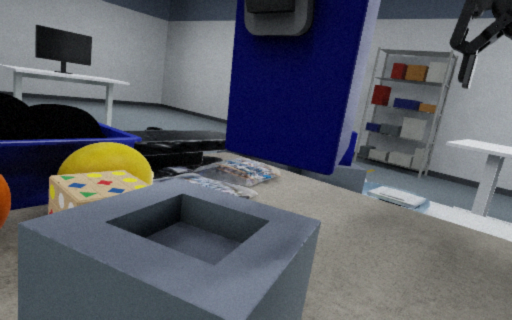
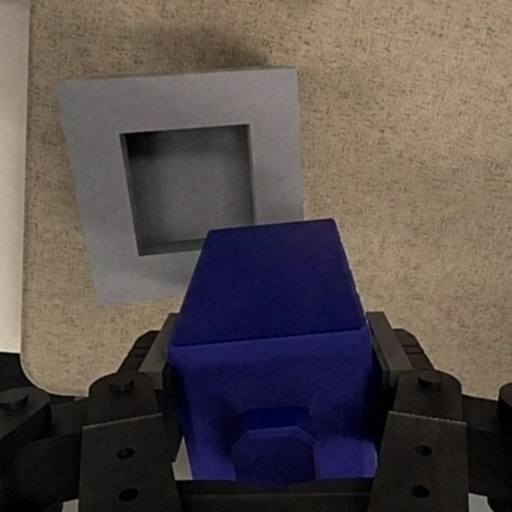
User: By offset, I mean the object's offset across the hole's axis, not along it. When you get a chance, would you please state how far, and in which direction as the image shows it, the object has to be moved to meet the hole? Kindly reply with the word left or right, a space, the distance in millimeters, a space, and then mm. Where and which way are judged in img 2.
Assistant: left 24 mm
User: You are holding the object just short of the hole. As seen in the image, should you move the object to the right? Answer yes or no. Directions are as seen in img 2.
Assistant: No
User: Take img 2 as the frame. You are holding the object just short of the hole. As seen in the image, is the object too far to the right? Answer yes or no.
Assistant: Yes
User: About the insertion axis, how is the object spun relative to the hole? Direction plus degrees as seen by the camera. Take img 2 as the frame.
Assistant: CCW 2°
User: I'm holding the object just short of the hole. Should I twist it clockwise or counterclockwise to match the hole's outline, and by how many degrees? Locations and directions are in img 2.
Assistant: Clockwise, 2 degrees.
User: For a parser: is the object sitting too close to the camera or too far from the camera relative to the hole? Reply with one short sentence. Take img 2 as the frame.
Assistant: It is too far from the camera.
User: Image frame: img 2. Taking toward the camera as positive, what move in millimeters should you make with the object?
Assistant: 31 mm
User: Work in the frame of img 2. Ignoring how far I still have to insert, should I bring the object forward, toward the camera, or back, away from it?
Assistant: I should bring it forward.
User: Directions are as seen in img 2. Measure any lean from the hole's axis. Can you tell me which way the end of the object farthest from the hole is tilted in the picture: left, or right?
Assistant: Left
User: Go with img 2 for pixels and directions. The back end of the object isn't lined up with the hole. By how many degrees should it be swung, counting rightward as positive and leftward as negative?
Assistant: +8°
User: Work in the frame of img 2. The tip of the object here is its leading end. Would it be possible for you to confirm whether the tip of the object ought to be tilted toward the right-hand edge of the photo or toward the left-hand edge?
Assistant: It ought to be tilted toward the left-hand edge.
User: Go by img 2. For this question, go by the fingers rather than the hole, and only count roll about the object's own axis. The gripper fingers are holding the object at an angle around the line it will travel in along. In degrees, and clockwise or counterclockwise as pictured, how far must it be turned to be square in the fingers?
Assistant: 6 degrees, clockwise
